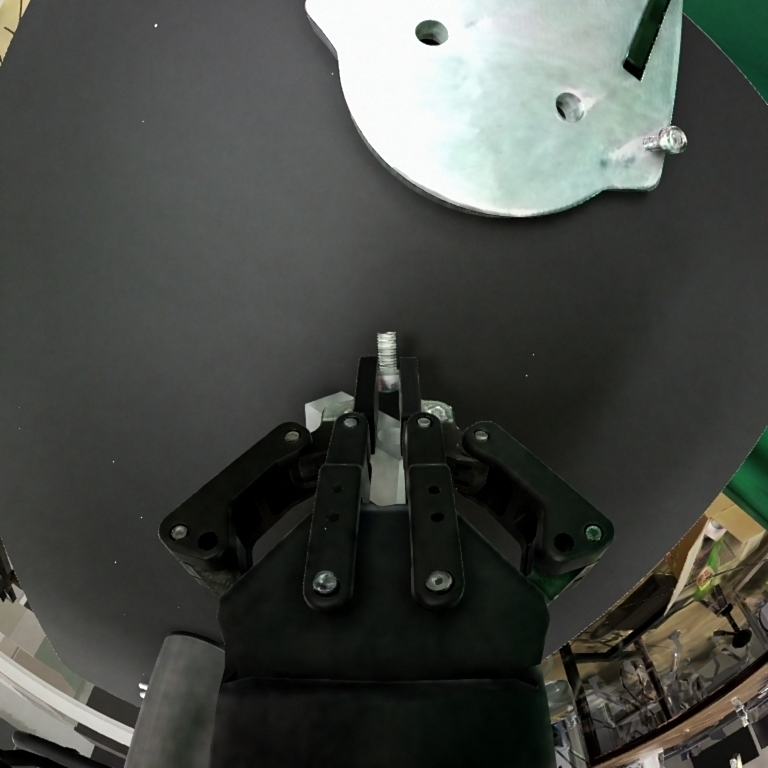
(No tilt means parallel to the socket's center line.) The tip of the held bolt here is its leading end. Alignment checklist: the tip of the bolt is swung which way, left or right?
right

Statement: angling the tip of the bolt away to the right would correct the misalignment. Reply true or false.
false

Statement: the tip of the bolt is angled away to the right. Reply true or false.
true

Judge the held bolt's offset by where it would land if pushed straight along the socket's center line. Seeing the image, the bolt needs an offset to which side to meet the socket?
The right

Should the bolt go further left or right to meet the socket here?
right

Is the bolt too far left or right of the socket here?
left

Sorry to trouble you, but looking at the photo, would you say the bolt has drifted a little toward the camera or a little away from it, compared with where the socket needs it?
away

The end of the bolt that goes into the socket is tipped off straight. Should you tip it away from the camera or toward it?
away

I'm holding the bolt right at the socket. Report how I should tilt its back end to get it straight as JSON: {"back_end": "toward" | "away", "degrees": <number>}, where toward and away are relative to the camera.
{"back_end": "toward", "degrees": 11}
